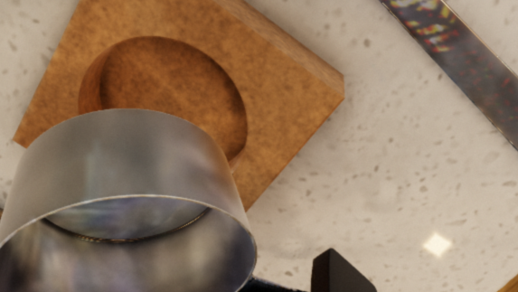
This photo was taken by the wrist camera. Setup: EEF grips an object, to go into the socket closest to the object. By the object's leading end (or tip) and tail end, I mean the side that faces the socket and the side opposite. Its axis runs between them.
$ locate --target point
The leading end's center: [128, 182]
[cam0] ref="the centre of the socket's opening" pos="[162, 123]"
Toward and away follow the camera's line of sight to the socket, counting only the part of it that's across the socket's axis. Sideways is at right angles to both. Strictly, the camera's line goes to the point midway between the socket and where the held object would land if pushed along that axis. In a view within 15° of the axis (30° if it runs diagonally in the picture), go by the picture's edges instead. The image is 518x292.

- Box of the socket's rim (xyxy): [78, 36, 247, 195]
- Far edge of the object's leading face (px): [84, 237]
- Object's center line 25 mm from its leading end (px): [131, 268]
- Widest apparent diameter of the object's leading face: 213 px
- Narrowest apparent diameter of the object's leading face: 135 px
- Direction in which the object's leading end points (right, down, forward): [-0.22, -0.71, 0.66]
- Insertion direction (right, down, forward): [0.11, -0.46, 0.88]
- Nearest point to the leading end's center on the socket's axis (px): [115, 185]
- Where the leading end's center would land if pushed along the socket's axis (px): [173, 120]
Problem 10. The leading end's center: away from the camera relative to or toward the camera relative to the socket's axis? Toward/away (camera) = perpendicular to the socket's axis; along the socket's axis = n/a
Toward
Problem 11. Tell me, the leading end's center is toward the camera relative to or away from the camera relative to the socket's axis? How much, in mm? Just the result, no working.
Toward, 3.2 mm
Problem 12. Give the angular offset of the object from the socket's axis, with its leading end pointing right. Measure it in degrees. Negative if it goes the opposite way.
-27
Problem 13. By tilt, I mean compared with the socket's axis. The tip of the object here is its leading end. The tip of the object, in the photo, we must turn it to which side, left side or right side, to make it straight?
right
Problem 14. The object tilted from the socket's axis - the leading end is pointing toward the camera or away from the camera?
Toward
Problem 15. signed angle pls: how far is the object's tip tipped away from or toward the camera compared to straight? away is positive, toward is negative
-4°
